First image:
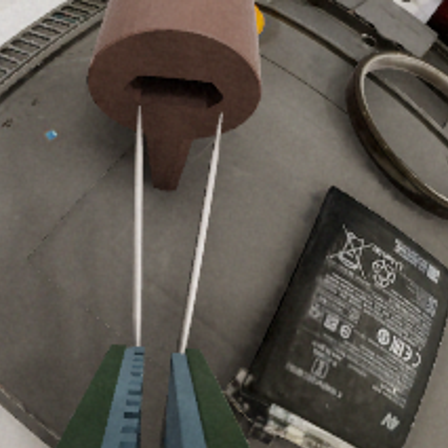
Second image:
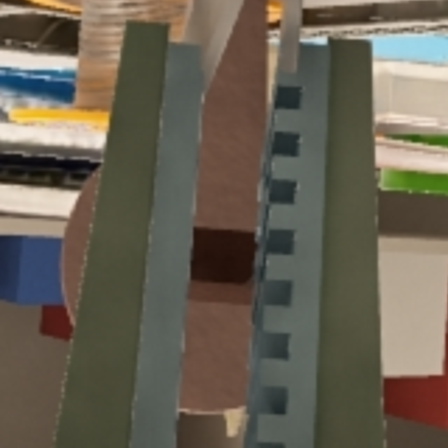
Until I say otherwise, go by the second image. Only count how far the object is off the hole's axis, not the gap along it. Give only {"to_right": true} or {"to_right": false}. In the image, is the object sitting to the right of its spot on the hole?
{"to_right": false}

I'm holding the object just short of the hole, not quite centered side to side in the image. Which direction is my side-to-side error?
Leftward.

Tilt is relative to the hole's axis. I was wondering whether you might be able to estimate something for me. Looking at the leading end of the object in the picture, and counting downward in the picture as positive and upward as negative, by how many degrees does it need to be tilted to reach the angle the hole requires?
-16°

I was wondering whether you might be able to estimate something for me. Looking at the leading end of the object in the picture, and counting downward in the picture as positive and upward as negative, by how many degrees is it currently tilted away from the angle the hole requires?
+16°

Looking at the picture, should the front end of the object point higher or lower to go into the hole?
higher

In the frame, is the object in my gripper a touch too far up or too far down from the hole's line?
up

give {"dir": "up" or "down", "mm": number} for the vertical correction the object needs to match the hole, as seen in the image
{"dir": "down", "mm": 2.8}
